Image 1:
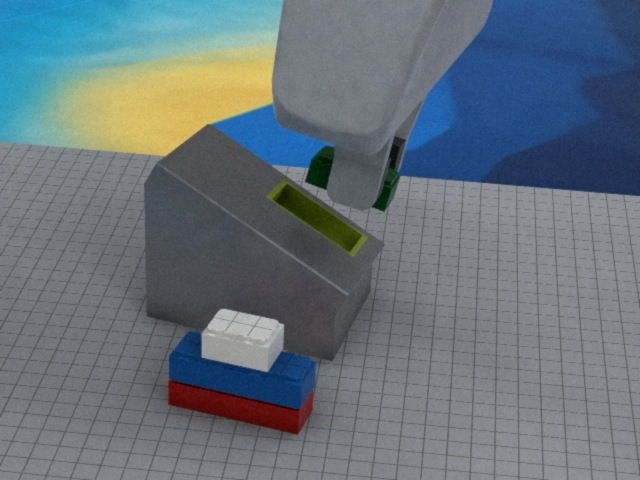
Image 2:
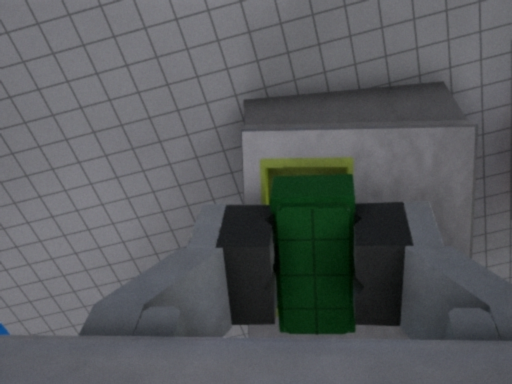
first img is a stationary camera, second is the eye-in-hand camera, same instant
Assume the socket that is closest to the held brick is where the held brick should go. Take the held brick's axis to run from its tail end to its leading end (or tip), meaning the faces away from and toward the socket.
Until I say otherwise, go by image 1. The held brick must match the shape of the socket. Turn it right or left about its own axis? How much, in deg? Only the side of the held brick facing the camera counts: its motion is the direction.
Left, 1°
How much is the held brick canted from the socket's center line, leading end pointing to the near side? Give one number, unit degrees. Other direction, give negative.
1
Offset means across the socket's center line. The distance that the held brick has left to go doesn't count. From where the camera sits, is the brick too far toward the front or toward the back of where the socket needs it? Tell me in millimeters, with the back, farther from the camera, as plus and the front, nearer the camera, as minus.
-2 mm
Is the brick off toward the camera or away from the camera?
toward the camera
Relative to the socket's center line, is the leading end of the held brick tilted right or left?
Right
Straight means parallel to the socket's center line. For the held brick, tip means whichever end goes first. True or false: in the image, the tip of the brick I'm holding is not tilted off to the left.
True
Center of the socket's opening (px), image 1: (317, 217)
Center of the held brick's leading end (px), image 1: (349, 190)
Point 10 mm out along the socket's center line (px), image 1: (330, 197)
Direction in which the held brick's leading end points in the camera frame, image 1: [-0.27, 0.87, 0.40]
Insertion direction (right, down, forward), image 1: [-0.49, 0.75, 0.44]
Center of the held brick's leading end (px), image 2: (315, 243)
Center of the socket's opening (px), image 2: (307, 239)
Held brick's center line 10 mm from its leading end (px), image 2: (314, 270)
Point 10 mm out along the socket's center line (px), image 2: (306, 252)
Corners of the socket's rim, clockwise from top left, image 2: (265, 167), (348, 166), (348, 309), (269, 308)
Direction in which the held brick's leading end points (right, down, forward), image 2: [0.10, -0.45, 0.89]
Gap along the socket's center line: 17 mm
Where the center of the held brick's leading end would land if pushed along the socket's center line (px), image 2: (315, 221)
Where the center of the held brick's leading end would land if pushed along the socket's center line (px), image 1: (326, 225)
